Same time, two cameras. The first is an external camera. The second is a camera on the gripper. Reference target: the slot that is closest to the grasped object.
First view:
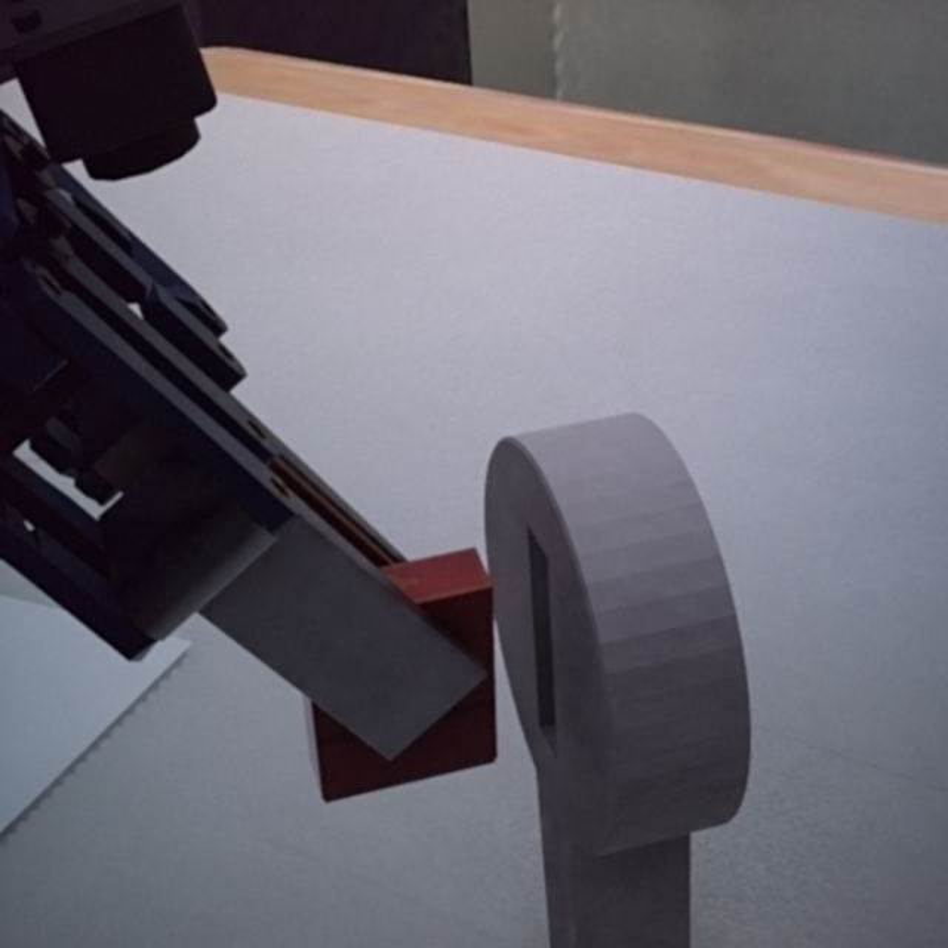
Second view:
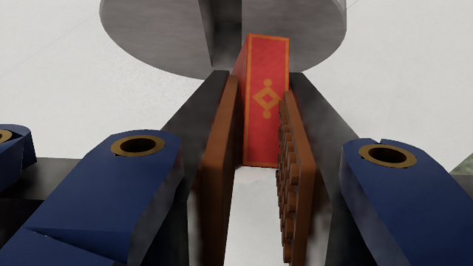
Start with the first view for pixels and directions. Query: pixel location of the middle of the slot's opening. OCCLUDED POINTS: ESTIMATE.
(542, 645)
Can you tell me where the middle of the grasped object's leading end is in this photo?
(487, 658)
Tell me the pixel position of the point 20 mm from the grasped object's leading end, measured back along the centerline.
(374, 683)
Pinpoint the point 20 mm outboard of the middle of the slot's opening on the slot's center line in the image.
(434, 669)
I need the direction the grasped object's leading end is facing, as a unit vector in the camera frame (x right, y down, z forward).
[0.96, -0.20, 0.20]
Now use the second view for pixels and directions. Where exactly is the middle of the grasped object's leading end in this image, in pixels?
(250, 68)
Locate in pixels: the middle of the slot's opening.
(223, 39)
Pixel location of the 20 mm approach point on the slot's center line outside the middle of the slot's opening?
(220, 98)
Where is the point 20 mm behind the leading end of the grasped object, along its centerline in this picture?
(248, 134)
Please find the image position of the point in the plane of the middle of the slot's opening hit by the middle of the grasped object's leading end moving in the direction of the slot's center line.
(252, 30)
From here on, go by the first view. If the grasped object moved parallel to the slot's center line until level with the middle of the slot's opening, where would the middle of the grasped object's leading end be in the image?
(556, 642)
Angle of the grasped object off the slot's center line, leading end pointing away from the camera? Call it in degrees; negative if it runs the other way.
-1
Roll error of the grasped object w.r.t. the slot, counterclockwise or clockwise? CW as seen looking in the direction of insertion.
Clockwise
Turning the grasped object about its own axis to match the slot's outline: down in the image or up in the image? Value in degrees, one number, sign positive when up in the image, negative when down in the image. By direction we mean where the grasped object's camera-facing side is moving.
10
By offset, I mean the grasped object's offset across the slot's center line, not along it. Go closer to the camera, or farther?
Farther.
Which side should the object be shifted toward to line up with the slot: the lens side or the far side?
the far side
